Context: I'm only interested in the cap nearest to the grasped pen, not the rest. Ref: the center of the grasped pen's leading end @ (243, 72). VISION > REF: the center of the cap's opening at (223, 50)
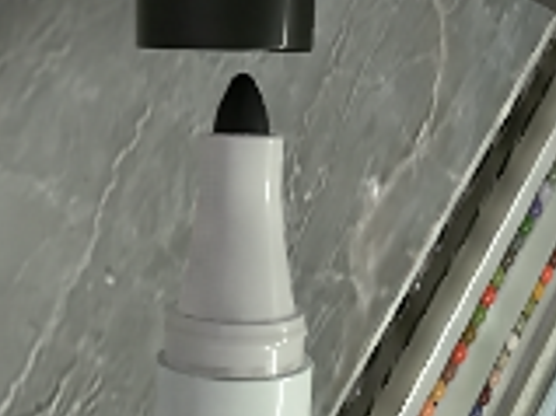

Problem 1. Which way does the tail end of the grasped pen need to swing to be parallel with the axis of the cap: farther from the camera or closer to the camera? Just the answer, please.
Farther
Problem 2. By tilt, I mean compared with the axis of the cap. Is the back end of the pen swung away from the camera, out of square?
No
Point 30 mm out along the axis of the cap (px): (216, 398)
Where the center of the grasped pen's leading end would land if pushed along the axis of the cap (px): (243, 50)
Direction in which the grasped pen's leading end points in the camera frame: [0.03, -0.97, -0.25]
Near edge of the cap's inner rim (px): (222, 51)
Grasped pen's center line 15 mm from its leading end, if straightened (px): (238, 255)
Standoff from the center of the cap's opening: 1.6 mm
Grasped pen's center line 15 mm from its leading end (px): (237, 257)
